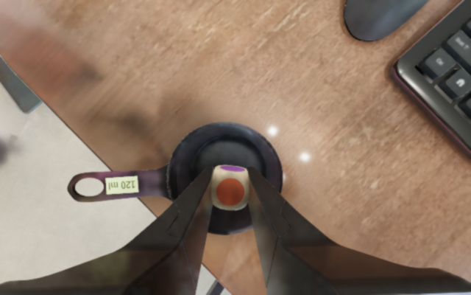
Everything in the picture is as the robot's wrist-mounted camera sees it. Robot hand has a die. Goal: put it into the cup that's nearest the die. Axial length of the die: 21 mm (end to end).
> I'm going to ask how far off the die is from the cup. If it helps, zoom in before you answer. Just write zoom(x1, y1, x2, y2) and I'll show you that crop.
zoom(120, 55, 360, 295)
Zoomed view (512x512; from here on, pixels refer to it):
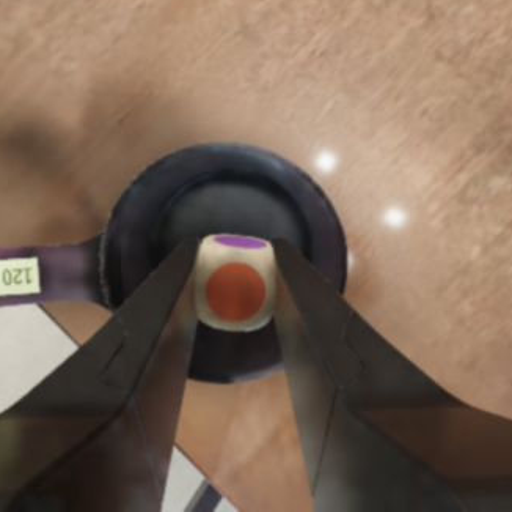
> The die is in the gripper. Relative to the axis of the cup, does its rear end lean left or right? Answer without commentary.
right
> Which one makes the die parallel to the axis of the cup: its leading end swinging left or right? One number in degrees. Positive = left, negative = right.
-3
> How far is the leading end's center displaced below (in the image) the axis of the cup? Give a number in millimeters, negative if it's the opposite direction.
0.0
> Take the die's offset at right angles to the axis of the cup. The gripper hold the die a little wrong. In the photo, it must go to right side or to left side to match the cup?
Left side
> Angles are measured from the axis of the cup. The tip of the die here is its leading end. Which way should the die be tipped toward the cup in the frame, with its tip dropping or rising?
dropping
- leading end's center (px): (235, 268)
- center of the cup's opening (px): (222, 262)
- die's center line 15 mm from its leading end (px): (235, 283)
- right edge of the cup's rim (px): (343, 263)
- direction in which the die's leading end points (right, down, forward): [-0.03, -0.07, 1.00]
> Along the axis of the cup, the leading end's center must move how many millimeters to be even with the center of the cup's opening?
Unclear from nearly end-on: roughly 0 to 13 mm. A side view would help.
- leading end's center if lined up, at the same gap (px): (220, 268)
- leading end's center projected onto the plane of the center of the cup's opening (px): (237, 262)
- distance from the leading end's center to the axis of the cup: 4.9 mm
